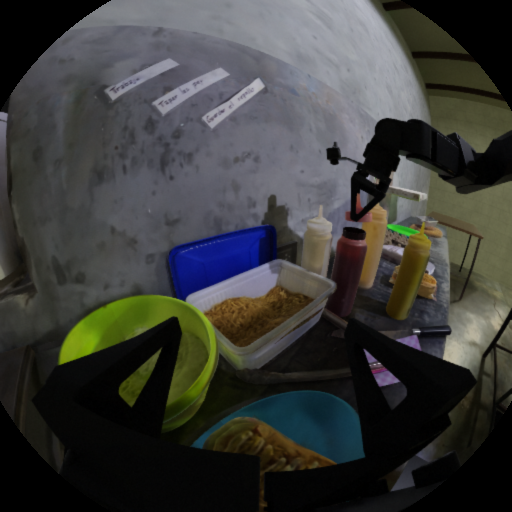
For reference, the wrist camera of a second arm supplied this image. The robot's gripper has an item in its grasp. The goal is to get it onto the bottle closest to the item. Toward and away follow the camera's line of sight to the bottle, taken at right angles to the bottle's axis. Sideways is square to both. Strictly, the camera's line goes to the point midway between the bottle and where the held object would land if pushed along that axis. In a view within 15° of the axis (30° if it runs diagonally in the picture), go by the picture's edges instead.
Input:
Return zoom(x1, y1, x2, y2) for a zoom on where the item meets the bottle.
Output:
zoom(300, 160, 400, 260)
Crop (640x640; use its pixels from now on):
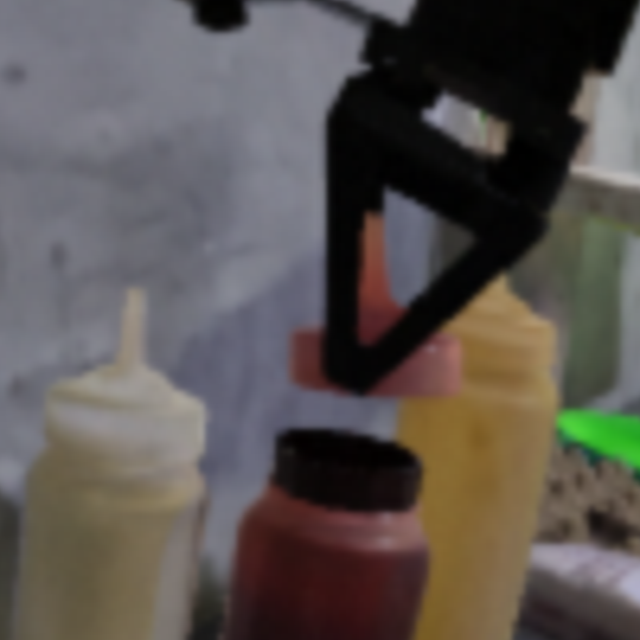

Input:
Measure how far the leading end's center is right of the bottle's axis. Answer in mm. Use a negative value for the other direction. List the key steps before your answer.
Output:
Leading end at (375, 386), bottle at (348, 448)
Gap along the axis ≈ 21.4 mm
Pushed straight on, it lands at (365, 452)
Its miss has a component of 17.7 px right
Scale that way ≈ 3.05 px/mm
Offset = 17.7 / 3.05 = 5.8 mm
Final answer: +5.8

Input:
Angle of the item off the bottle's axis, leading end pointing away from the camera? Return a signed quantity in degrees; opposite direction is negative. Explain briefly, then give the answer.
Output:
If it were straight, the item would be seen about 79° from end-on
It's seen about 81° from end-on
Its tail end leans 81 - 79 = 2° away from the camera, so its leading end points toward the camera
Final answer: -2

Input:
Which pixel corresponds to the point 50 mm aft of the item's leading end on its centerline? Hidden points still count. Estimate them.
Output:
(375, 226)

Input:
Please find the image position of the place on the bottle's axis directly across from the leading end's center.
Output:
(357, 383)
